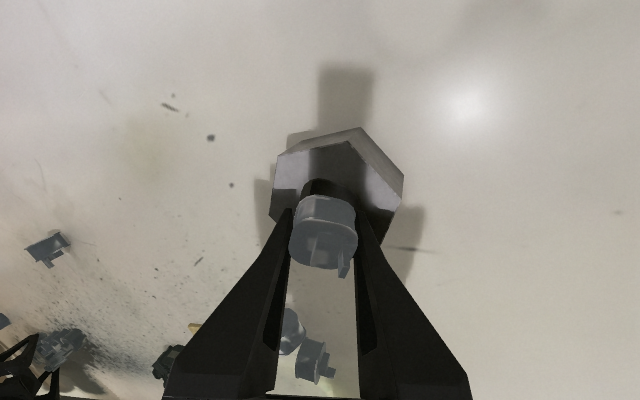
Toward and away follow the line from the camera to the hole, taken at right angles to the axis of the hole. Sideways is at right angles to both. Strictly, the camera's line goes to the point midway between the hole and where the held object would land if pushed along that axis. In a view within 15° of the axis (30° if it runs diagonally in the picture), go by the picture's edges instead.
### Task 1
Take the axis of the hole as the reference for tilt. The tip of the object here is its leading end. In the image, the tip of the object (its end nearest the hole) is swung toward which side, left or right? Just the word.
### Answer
left

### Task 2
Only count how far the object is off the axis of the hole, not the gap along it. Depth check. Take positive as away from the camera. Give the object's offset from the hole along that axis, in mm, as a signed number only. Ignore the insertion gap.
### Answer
+3
